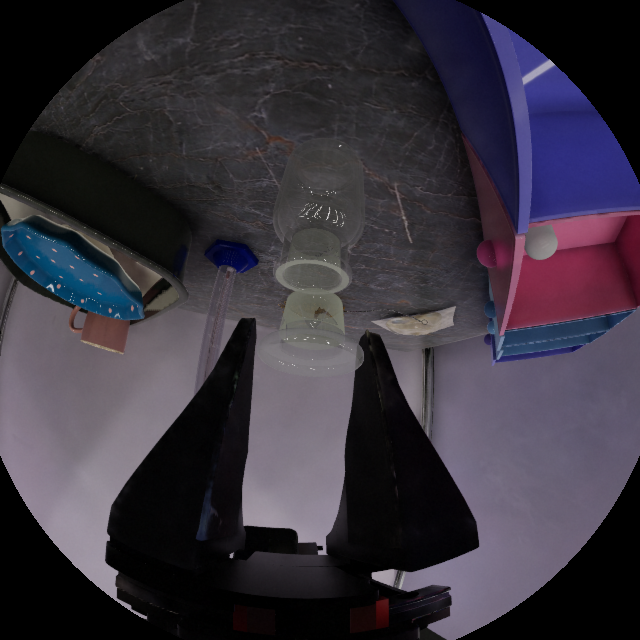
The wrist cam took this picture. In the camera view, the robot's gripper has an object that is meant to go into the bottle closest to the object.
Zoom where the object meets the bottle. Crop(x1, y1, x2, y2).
crop(210, 210, 380, 380)
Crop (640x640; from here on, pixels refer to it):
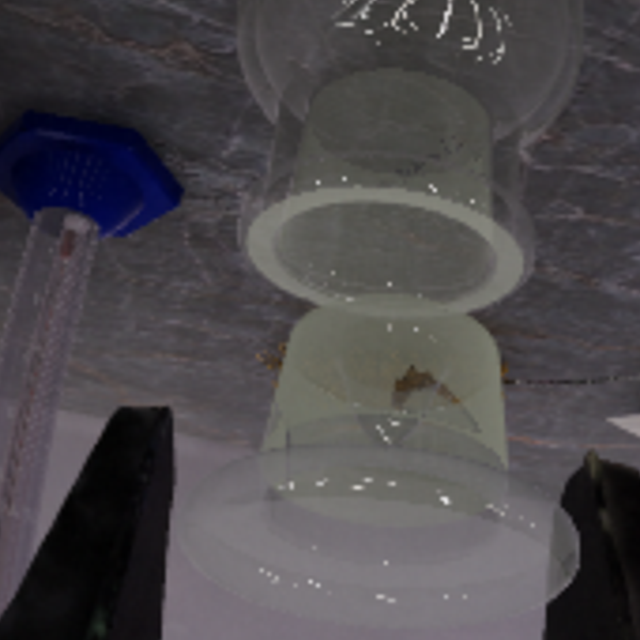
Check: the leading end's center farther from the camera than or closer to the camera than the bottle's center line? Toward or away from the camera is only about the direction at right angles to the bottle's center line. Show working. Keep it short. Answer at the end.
Leading end at (393, 358), bottle at (383, 260)
Gap along the axis ≈ 12.9 mm
Pushed straight in, it lands at (403, 250)
Its miss has a component of 11.7 px closer to the camera
Scale that way ≈ 4.12 px/mm
Offset = 11.7 / 4.12 = 2.8 mm
=> closer
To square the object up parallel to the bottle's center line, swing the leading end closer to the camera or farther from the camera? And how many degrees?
12 degrees closer
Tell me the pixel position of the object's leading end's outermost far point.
(387, 411)
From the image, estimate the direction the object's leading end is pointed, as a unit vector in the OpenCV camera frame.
[0.06, -0.86, 0.50]
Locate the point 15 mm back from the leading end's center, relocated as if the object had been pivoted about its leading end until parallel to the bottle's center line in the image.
(380, 497)
